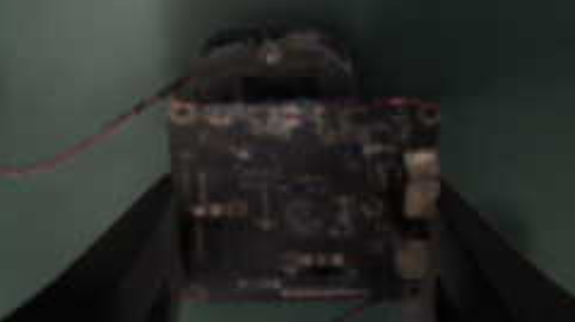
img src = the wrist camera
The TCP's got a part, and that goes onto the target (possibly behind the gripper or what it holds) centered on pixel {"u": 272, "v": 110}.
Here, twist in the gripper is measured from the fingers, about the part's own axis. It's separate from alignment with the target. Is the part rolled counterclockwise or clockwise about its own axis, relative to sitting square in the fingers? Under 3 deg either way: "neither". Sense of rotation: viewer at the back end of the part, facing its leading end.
neither
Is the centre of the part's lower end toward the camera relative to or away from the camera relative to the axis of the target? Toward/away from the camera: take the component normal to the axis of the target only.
away
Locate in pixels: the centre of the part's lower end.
(302, 201)
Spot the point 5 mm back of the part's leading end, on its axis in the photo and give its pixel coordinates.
(302, 226)
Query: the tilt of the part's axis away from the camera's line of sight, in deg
43.0
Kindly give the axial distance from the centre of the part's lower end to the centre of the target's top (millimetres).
11.2
